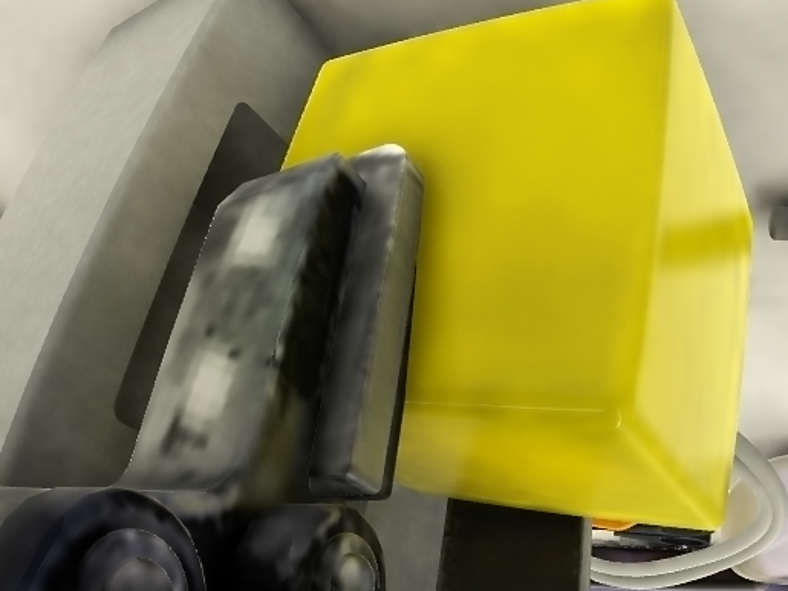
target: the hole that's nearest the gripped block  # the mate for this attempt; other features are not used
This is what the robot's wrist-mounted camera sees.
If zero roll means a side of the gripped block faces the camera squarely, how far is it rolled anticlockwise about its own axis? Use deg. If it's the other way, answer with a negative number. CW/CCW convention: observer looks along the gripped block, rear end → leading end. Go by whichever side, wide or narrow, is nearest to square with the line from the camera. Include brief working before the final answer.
Across its leading end, its midline runs from [325, 450] to [412, 156]
Square to the camera, that would run from [375, 454] to [369, 129]
So it's rolled about 27° clockwise
Answer: -27
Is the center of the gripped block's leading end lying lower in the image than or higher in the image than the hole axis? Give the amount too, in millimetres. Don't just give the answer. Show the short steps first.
Leading end at [372, 292], hole at [299, 330]
Gap along the axis ≈ 10.3 mm
Pushed straight in, it lands at [319, 299]
Its miss has a component of 28.8 px toward the top of the picture
Scale that way ≈ 6.55 px/mm
Offset = 28.8 / 6.55 = 4.4 mm
Answer: higher, 4.4 mm
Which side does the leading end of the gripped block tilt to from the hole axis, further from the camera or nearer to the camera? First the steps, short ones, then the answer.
Leading end at [372, 292]
30 mm back along its center line: [560, 288]
If it were straight, that would be at [561, 266]
The difference has a component of 3.1 px nearer to the camera
At about 2.9 px/mm, that's 3.1 / 2.9 = 1.1 mm
Its rear end leans asin(1.1 / 30) = 2° that way, so its leading end points further from the camera
Answer: further
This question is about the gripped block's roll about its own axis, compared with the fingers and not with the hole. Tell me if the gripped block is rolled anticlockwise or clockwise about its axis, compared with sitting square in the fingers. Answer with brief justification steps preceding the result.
Across its leading end, its midline runs from [325, 450] to [412, 156]
Square in the fingers, that would run from [315, 444] to [419, 165]
So it's rolled about 5° anticlockwise
Answer: anticlockwise
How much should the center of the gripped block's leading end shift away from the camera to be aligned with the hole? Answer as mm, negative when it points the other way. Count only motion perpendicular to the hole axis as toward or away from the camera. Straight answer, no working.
-5.4
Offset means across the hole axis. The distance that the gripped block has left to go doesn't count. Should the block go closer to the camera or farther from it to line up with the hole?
Closer
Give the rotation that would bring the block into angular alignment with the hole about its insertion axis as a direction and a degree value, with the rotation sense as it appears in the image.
clockwise 4 deg
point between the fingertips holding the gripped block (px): [455, 291]
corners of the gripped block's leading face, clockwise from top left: [320, 57], [482, 234], [418, 494], [195, 384]
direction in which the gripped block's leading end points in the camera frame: [-0.80, 0.02, 0.59]
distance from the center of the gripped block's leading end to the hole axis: 6.9 mm
